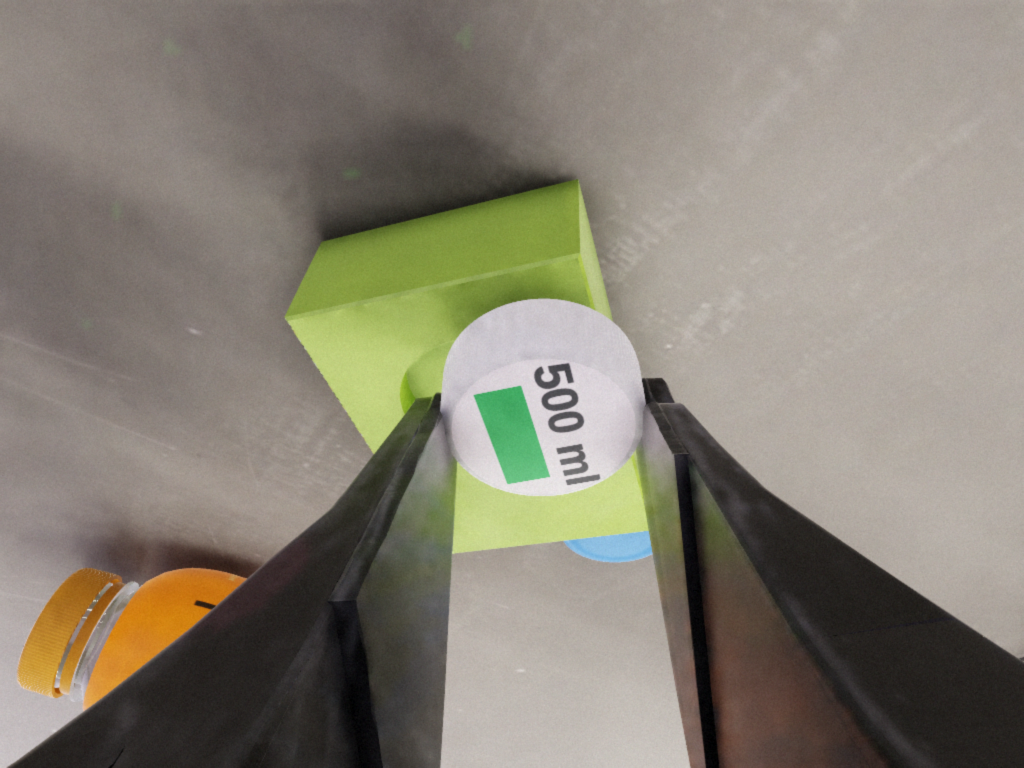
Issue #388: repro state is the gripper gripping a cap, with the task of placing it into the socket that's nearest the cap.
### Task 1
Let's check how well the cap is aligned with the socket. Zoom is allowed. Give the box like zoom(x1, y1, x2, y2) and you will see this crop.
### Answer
zoom(270, 60, 800, 590)
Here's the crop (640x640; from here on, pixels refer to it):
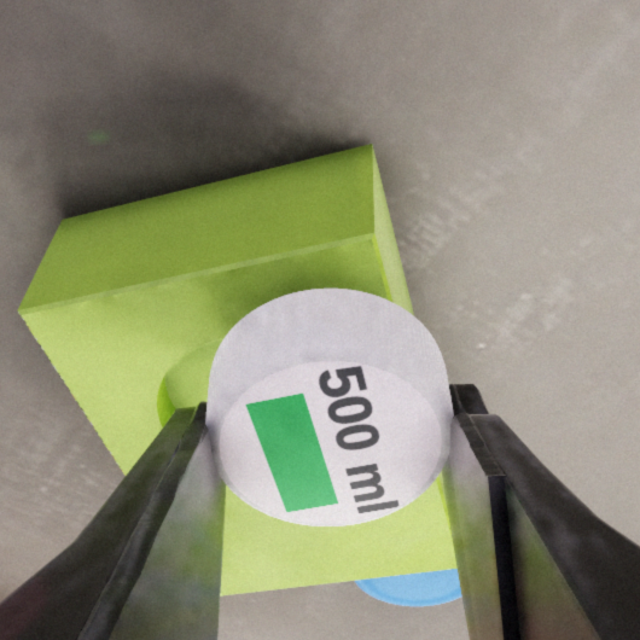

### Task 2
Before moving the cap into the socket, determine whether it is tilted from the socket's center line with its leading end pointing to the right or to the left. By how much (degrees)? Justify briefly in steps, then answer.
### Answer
Leading end at (327, 388)
10 mm back along its center line: (329, 437)
If it were straight, that would be at (325, 441)
The difference has a component of 3.7 px to the right
At about 7.71 px/mm, that's 3.7 / 7.71 = 0.5 mm
Its back end leans asin(0.5 / 10) = 3° that way, so its leading end points to the left
So: left, 3°

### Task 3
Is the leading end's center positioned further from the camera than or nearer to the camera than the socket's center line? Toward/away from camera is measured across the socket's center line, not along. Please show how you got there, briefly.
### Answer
Leading end at (327, 388), socket at (261, 416)
Gap along the axis ≈ 14.0 mm
Pushed straight in, it lands at (329, 325)
Its miss has a component of 96.0 px nearer to the camera
Scale that way ≈ 4.62 px/mm
Offset = 96.0 / 4.62 = 20.8 mm
So: nearer

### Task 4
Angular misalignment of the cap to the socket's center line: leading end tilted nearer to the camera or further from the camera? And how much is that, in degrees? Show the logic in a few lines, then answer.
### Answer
If it were straight, the cap would be seen about 43° from end-on
It's seen about 39° from end-on
Its back end leans 43 - 39 = 4° nearer to the camera, so its leading end points further from the camera
So: further, 4°
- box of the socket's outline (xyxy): [157, 334, 367, 484]
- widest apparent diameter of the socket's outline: 211 px
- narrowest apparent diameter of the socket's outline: 148 px
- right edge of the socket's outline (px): (366, 425)
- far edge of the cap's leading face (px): (317, 472)
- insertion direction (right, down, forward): [0.06, -0.69, 0.72]
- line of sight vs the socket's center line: 46°
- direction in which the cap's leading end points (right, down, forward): [0.01, -0.63, 0.78]
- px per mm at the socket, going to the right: 5.9
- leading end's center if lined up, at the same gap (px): (254, 479)
